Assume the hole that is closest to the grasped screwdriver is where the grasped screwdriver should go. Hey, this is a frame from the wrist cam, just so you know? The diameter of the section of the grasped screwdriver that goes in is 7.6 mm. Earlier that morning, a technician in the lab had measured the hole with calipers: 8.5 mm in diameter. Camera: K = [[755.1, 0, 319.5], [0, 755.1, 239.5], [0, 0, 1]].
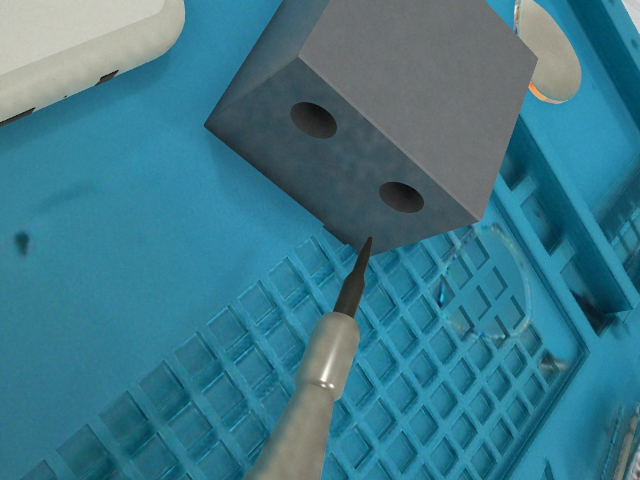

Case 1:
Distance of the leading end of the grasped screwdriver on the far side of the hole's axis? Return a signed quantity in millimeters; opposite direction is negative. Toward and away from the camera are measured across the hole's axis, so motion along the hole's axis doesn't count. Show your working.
Leading end at x=370, y=237, hole at x=401, y=197
Gap along the axis ≈ 8.9 mm
Pushed straight in, it lands at x=387, y=199
Its miss has a component of 6.8 px to the far side
Scale that way ≈ 3.2 px/mm
Offset = 6.8 / 3.2 = 2.1 mm
=> 2.1
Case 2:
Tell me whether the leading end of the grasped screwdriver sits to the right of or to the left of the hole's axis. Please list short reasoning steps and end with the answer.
Leading end at x=370, y=237, hole at x=401, y=197
Gap along the axis ≈ 8.9 mm
Pushed straight in, it lands at x=387, y=199
Its miss has a component of 11.9 px left
Scale that way ≈ 5.6 px/mm
Offset = 11.9 / 5.6 = 2.1 mm
=> Left
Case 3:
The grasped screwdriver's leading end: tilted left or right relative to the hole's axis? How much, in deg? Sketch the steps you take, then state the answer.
Leading end at x=370, y=237
30 mm back along its center line: x=317, y=388
If it were straight, that would be at x=304, y=389
The difference has a component of 11.8 px right
At about 6.54 px/mm, that's 11.8 / 6.54 = 1.8 mm
Its back end leans asin(1.8 / 30) = 3° that way, so its leading end points left
=> 3° left
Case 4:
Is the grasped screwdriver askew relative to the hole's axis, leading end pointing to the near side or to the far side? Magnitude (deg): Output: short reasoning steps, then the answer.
If it were straight, the grasped screwdriver would be seen about 59° from end-on
It's seen about 54° from end-on
Its back end leans 59 - 54 = 5° to the near side, so its leading end points to the far side
=> 5° to the far side
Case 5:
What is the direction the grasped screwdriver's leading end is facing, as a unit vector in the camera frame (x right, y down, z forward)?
[0.31, -0.76, 0.57]
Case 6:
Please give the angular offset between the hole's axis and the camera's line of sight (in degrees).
55
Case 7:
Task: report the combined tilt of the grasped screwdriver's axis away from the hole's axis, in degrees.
6
